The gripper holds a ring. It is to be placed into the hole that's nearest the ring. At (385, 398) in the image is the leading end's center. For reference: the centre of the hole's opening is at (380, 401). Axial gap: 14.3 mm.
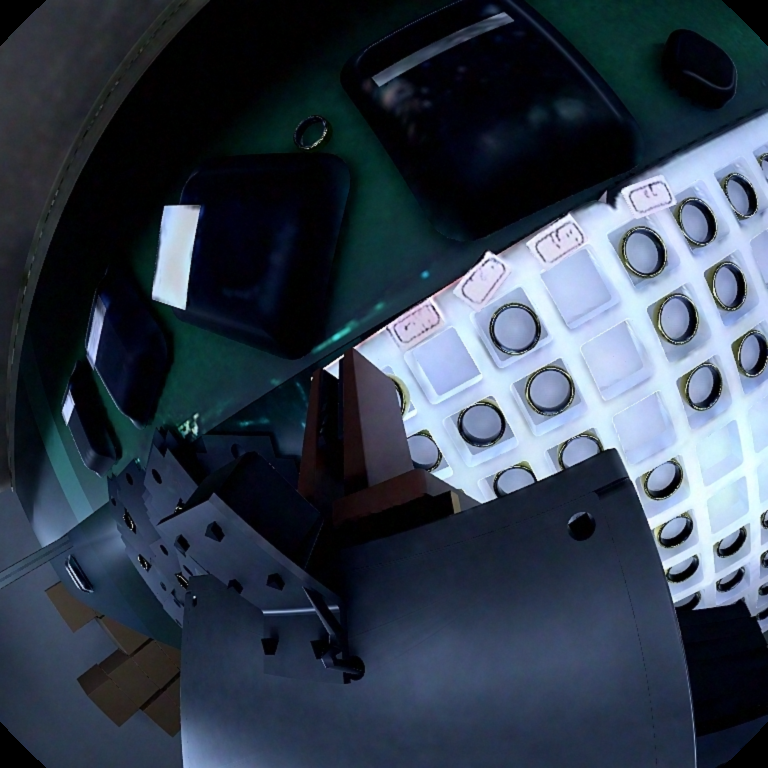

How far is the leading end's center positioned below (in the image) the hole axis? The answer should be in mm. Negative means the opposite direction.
-6.0

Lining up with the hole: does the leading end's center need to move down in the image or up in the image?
Down

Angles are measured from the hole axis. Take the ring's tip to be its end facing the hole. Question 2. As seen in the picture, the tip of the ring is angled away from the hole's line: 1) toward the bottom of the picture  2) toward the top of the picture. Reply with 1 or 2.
1

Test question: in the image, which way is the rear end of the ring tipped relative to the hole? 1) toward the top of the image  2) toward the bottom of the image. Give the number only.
1

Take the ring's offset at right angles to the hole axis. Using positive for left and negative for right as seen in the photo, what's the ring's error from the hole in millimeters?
-7.9 mm

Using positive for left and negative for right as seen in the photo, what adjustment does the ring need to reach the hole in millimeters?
+7.9 mm
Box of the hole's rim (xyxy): [345, 363, 417, 435]
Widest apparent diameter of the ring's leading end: 53 px
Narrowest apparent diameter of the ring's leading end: 48 px
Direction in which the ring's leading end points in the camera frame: [0.38, -0.15, 0.91]
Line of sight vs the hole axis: 27°
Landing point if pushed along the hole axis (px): (396, 390)
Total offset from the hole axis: 9.9 mm
